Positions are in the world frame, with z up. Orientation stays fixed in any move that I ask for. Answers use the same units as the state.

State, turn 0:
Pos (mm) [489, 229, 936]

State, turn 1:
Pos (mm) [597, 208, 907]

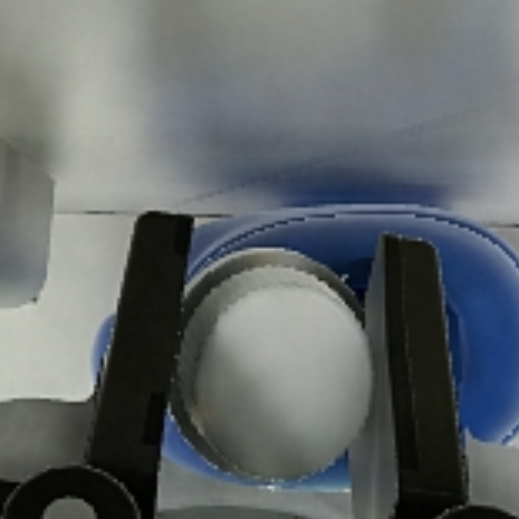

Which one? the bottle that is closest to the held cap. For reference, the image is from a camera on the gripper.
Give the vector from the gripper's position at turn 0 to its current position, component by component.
[108, -21, -29]
